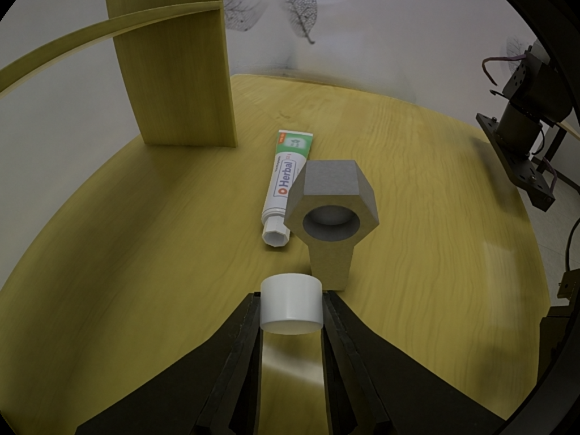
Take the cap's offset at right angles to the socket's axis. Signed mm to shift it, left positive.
-16 mm
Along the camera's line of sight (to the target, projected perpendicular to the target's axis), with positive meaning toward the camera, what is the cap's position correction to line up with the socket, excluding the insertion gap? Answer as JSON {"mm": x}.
{"mm": 6}
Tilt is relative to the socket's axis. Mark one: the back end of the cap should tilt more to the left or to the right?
left
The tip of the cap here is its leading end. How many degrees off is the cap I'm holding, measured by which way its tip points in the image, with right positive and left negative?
-6°
